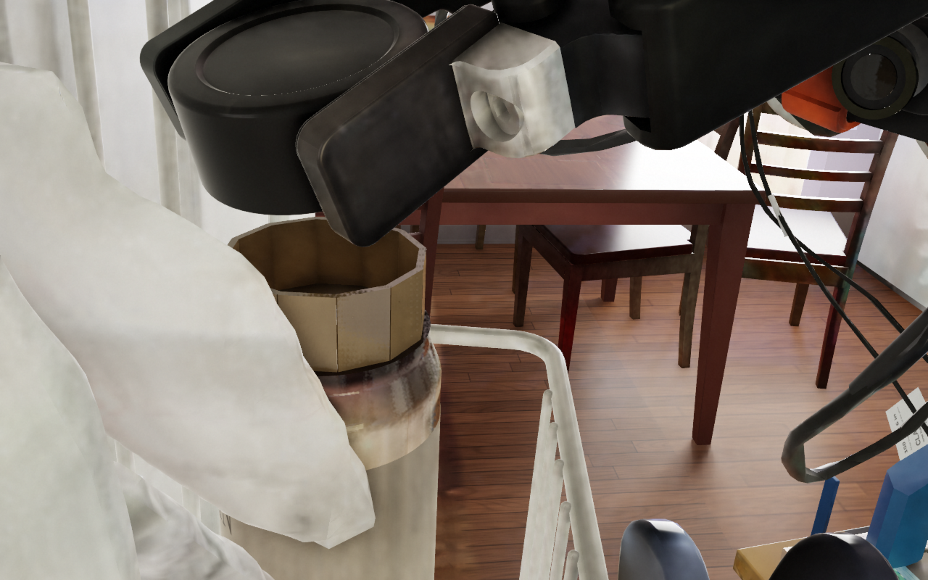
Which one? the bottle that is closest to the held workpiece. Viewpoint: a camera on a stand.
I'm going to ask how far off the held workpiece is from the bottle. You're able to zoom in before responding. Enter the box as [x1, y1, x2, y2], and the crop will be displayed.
[120, 0, 590, 470]
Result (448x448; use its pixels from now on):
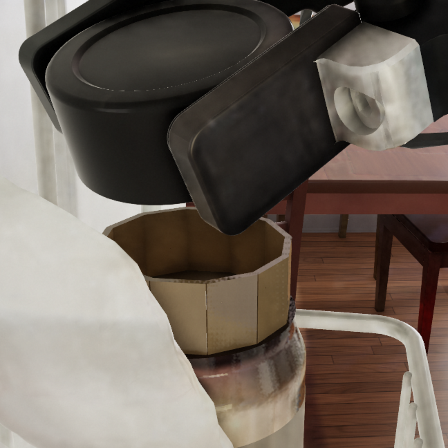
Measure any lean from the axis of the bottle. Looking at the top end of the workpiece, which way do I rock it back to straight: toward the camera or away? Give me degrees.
Away from the camera, 13°
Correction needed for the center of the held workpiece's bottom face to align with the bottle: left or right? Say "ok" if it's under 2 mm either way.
ok
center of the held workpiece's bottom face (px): [192, 138]
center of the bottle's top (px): [195, 240]
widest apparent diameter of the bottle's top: 197 px
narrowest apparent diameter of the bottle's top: 75 px
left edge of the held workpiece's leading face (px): [75, 158]
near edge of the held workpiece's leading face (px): [199, 201]
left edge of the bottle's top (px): [94, 241]
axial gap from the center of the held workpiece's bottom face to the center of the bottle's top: 20.6 mm
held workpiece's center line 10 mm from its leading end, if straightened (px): [192, 84]
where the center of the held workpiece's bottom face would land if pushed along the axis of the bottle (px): [194, 239]
